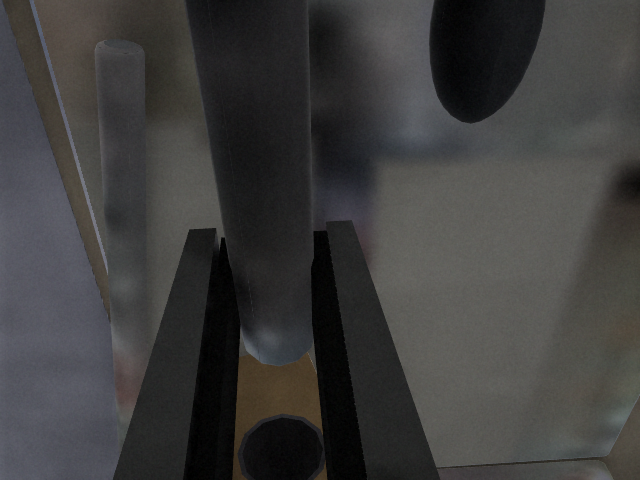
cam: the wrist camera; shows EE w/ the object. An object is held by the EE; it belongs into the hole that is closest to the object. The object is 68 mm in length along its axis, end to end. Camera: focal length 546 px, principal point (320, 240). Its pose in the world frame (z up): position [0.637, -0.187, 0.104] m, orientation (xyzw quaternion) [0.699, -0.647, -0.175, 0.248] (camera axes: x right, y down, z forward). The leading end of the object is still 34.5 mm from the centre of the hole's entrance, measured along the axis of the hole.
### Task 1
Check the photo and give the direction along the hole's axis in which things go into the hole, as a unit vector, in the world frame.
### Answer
[-0.99, -0.11, 0.00]
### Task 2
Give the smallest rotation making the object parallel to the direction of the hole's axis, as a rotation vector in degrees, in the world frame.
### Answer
[-1, 8, -1]
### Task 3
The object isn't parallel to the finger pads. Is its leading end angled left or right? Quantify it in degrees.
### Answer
0°
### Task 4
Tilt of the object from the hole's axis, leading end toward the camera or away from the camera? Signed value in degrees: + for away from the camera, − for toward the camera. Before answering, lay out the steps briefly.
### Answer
If it were straight, the object would be seen about 45° from end-on
It's seen about 37° from end-on
Its tail end leans 45 - 37 = 8° toward the camera, so its leading end points away from the camera
So: 8
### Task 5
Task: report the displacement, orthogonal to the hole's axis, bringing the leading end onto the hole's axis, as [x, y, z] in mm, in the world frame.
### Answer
[-0.1, 1.1, -2.4]
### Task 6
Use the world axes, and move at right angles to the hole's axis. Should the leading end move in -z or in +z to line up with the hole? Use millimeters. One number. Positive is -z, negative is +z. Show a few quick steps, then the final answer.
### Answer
Move right ≈ -1.0 mm, along [0.11, -0.99, -0.05]
Move away from the camera ≈ 2.5 mm, along [-0.01, 0.04, -1.00]
z: -1.0 × -0.05 + 2.5 × -1.0 = -2.4 mm
So: 2.4
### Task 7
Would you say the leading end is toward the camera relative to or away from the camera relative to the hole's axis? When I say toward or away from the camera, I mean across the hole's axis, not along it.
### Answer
Toward
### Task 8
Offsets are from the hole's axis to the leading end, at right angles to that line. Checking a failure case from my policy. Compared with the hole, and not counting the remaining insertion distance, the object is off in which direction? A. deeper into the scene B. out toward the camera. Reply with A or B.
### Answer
B
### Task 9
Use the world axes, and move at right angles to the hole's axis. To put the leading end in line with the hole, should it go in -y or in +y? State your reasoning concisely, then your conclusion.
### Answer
Move right ≈ -1.0 mm, along [0.11, -0.99, -0.05]
Move away from the camera ≈ 2.5 mm, along [-0.01, 0.04, -1.00]
y: -1.0 × -0.99 + 2.5 × 0.04 = 1.1 mm
So: +y
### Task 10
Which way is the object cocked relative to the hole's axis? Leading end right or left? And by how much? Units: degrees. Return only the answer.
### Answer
Right, 1°
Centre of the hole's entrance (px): (282, 451)
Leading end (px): (279, 339)
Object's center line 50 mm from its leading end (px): (250, 41)
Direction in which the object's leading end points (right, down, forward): [0.01, 0.73, 0.68]
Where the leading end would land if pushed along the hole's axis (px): (288, 461)
